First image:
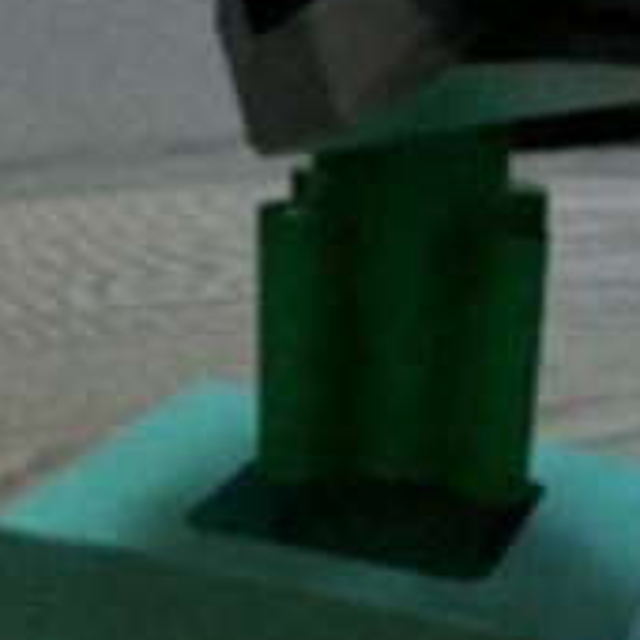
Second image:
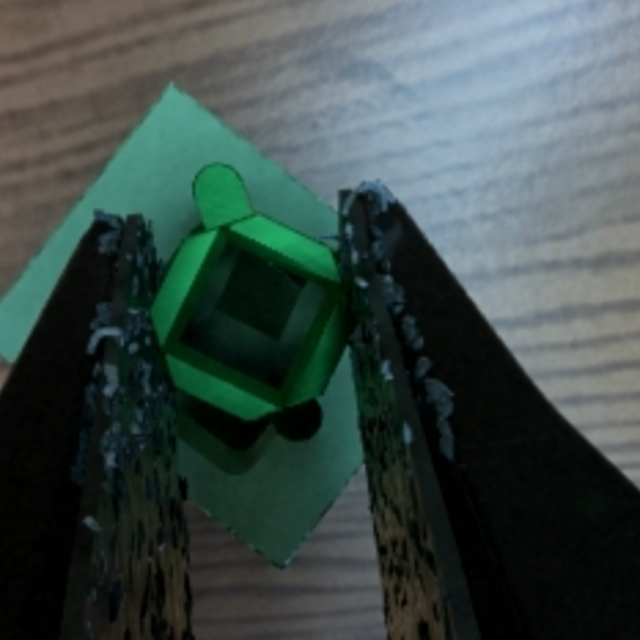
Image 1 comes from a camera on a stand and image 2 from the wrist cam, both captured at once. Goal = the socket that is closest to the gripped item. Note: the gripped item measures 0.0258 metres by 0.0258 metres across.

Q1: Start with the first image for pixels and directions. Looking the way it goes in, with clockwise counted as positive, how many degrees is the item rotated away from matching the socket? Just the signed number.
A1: -12
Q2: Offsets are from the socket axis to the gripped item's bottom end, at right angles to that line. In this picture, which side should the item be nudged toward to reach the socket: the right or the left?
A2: It should be nudged toward the left.
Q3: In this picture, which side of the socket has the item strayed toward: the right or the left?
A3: It has strayed toward the right.
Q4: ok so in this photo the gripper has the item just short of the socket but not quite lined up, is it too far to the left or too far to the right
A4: too far to the right
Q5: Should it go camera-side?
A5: Yes.
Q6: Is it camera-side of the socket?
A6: No.
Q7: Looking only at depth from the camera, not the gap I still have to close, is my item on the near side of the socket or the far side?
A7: It's on the far side.
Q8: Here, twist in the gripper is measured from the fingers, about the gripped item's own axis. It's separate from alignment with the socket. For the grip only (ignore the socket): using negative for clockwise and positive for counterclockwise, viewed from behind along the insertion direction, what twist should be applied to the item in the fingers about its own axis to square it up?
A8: 32°
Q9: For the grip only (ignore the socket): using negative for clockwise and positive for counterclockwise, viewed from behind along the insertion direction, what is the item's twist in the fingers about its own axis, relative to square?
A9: -32°
